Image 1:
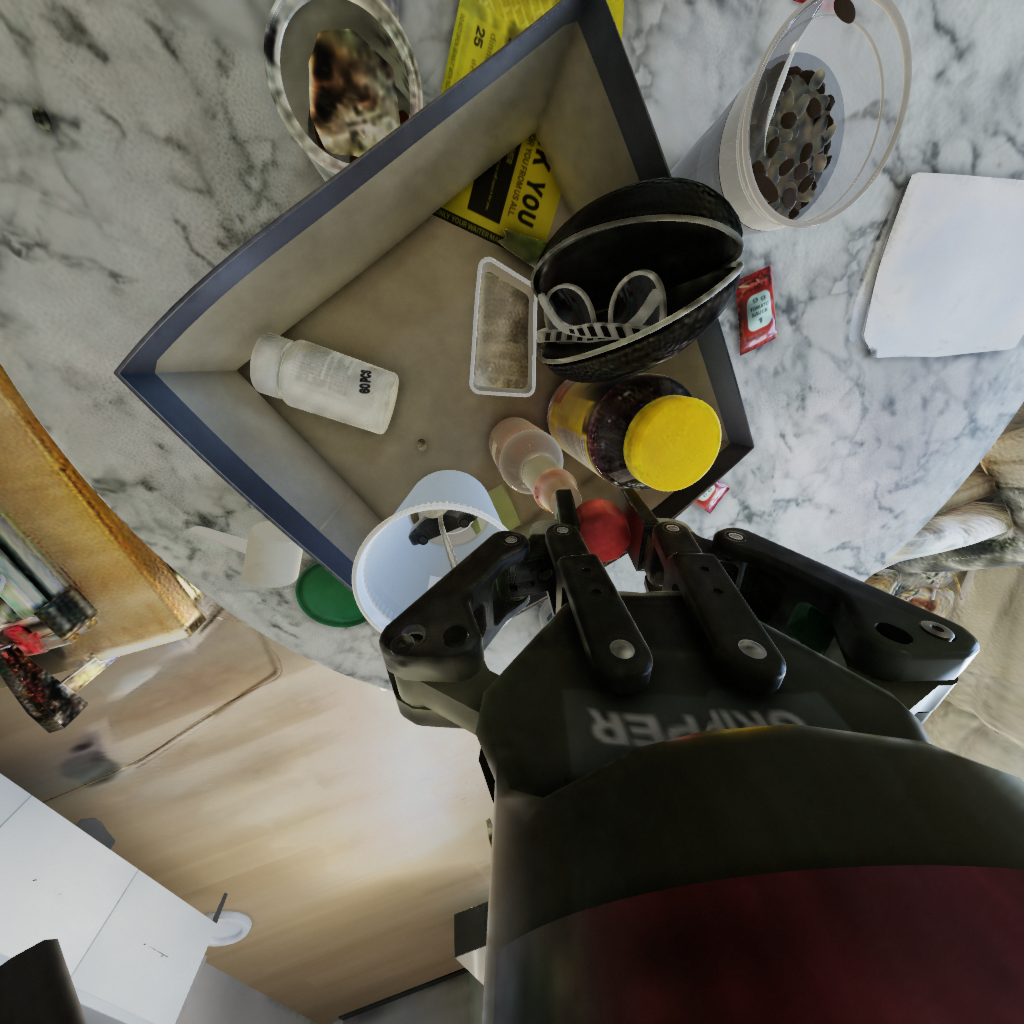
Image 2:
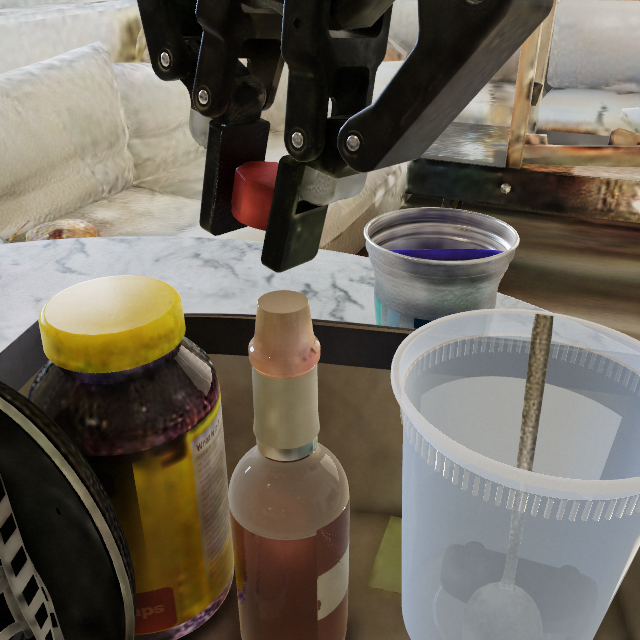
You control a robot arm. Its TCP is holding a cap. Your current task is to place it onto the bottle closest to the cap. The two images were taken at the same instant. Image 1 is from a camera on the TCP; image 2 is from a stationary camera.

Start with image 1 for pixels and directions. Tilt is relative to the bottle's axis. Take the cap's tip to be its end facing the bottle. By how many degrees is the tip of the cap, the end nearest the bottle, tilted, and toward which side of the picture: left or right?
10° to the right
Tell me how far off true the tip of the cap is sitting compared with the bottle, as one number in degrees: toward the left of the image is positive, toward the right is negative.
-10°
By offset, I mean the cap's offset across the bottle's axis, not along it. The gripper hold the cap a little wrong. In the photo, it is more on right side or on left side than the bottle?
Right side
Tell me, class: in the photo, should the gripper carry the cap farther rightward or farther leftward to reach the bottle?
It should carry it farther leftward.
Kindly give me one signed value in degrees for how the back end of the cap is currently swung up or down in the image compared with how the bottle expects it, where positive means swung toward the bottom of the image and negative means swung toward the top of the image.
+5°
